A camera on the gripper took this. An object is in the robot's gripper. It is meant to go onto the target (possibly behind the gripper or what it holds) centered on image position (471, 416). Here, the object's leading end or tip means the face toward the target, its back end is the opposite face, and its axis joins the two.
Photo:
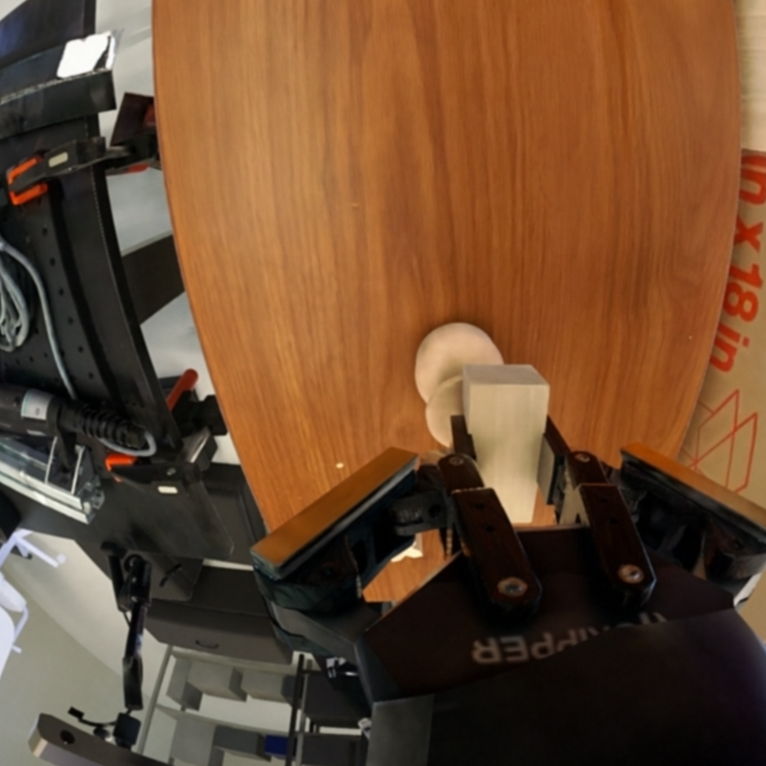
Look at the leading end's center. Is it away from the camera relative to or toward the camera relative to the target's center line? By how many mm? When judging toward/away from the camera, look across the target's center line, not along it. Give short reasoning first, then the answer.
Leading end at (493, 430), target at (471, 416)
Gap along the axis ≈ 7.9 mm
Pushed straight on, it lands at (490, 419)
Its miss has a component of 8.4 px away from the camera
Scale that way ≈ 1.76 px/mm
Offset = 8.4 / 1.76 = 4.8 mm
Final answer: away, 4.8 mm
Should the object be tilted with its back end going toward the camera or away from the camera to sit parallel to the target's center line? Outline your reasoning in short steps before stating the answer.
If it were straight, the object would be seen about 38° from end-on
It's seen about 26° from end-on
Its back end leans 38 - 26 = 12° toward the camera, so its leading end points away from the camera
Final answer: away
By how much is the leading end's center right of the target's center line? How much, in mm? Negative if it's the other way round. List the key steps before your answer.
Leading end at (493, 430), target at (471, 416)
Gap along the axis ≈ 7.9 mm
Pushed straight on, it lands at (490, 419)
Its miss has a component of 18.0 px right
Scale that way ≈ 2.18 px/mm
Offset = 18.0 / 2.18 = 8.3 mm
Final answer: +8.3
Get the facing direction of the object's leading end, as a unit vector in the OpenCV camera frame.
[0.05, -0.32, 0.95]
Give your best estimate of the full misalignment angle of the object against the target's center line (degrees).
13°
